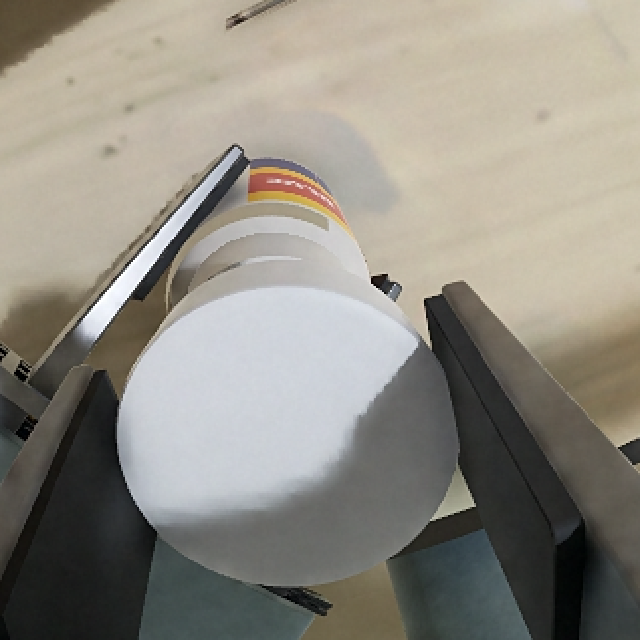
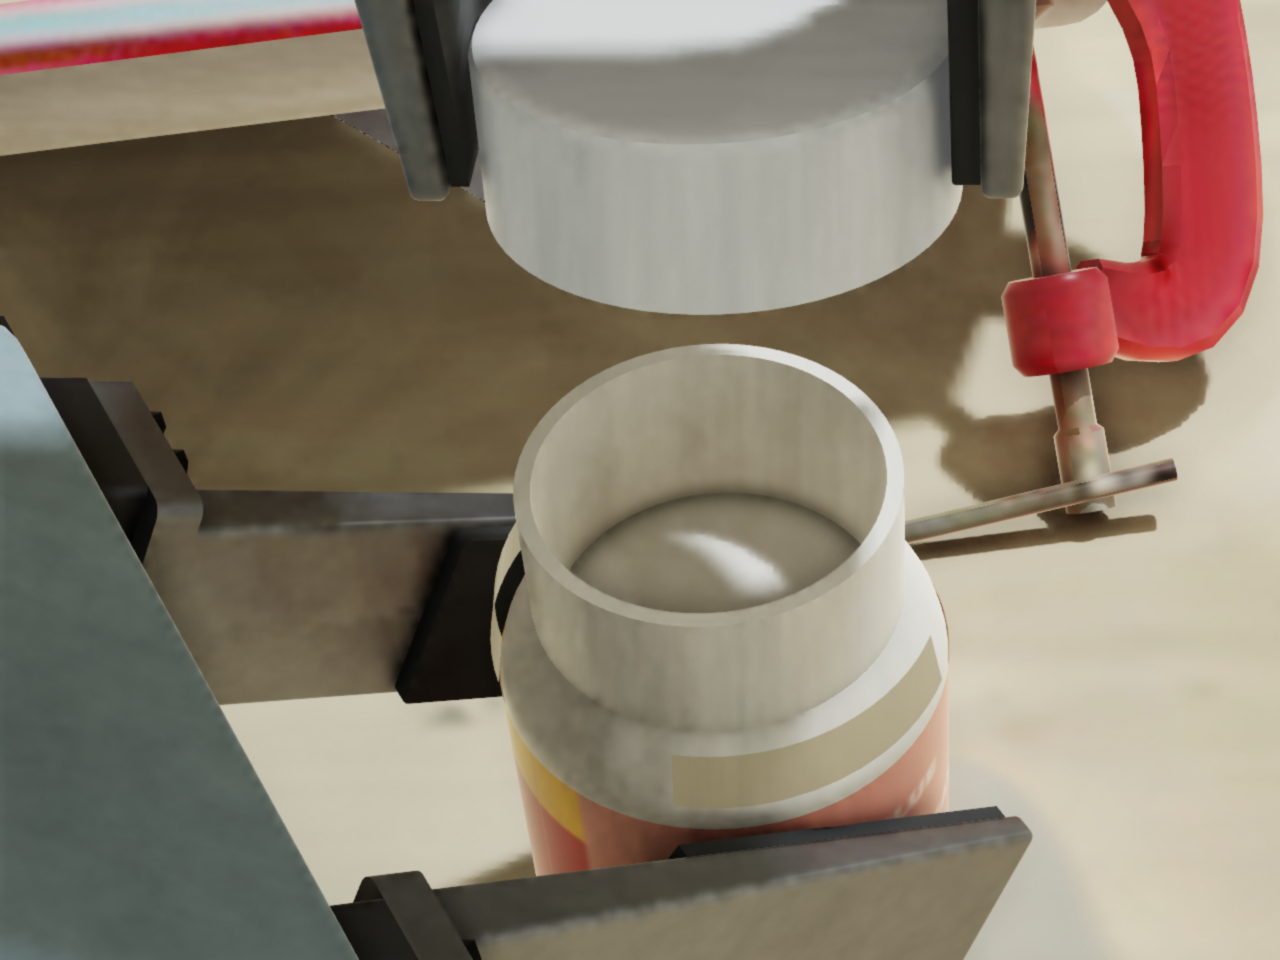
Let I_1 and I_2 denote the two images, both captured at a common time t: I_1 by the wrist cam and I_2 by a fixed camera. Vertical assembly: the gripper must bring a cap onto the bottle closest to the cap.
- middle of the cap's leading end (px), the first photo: (287,405)
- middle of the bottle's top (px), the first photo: (274,348)
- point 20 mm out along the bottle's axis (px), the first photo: (276,393)
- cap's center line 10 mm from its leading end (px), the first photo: (287,428)
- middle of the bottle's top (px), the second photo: (707,476)
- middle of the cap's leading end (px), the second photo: (722,186)
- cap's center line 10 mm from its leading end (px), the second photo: (718,105)
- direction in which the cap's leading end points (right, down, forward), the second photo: [0.07, 0.81, 0.59]
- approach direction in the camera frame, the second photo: [0.09, 0.69, 0.72]
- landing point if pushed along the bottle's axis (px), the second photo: (744,428)
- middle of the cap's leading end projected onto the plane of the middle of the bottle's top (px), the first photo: (280,315)
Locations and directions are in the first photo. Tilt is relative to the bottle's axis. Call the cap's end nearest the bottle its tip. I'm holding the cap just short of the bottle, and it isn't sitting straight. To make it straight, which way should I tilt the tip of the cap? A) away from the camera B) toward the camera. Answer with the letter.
B
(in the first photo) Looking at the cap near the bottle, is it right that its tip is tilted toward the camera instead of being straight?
No
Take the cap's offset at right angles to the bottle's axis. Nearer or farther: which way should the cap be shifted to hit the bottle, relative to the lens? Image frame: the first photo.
Farther
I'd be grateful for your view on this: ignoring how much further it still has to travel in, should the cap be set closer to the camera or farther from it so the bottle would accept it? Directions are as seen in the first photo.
farther
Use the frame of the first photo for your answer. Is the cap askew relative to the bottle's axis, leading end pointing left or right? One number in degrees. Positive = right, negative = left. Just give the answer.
+2
